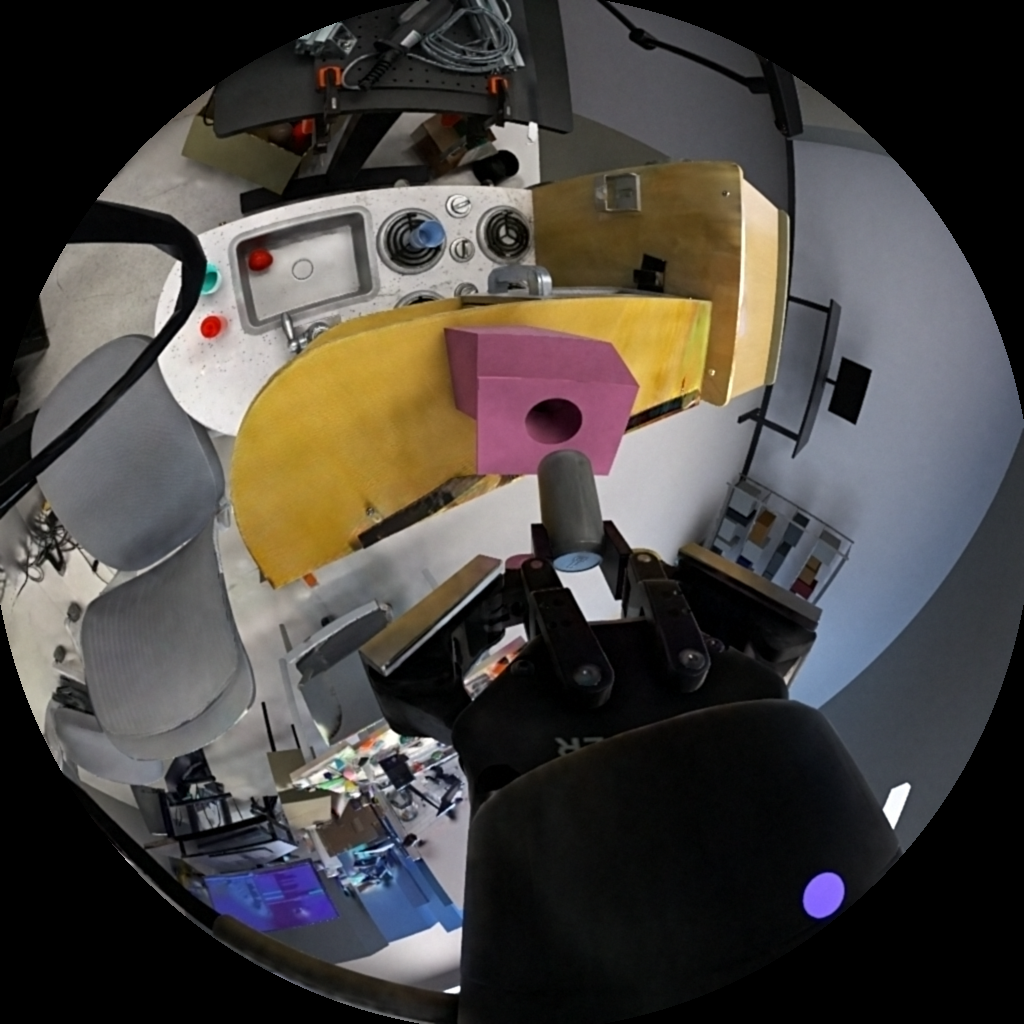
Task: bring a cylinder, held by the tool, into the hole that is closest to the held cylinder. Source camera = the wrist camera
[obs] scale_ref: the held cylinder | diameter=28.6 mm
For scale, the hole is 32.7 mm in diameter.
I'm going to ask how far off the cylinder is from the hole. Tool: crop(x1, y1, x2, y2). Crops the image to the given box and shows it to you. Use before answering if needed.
crop(410, 310, 710, 610)
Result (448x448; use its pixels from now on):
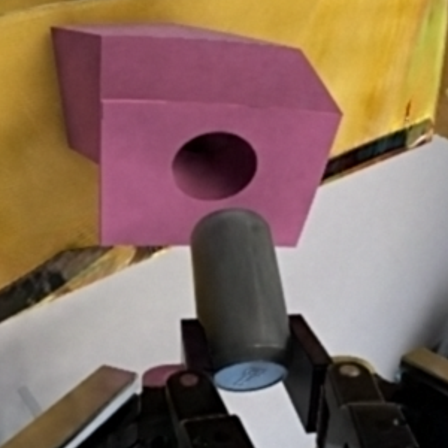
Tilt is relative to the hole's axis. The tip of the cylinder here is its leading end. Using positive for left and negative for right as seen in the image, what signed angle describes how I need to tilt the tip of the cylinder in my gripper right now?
3.8°
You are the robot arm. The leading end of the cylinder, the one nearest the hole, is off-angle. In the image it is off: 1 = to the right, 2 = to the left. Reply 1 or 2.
1
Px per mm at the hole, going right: 2.7
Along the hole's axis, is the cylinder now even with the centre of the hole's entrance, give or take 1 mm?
No
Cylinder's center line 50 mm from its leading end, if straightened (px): (257, 354)
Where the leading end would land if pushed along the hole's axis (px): (218, 183)
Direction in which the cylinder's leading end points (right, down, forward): [-0.03, -0.85, 0.52]
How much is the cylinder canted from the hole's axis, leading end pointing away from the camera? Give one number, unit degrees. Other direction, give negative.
-6.0
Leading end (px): (229, 233)
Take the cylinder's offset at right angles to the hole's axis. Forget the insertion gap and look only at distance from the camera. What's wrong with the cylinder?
Too far from the camera.
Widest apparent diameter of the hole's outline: 87 px
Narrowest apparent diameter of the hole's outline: 68 px
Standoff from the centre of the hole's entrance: 27.2 mm
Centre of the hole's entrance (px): (214, 167)
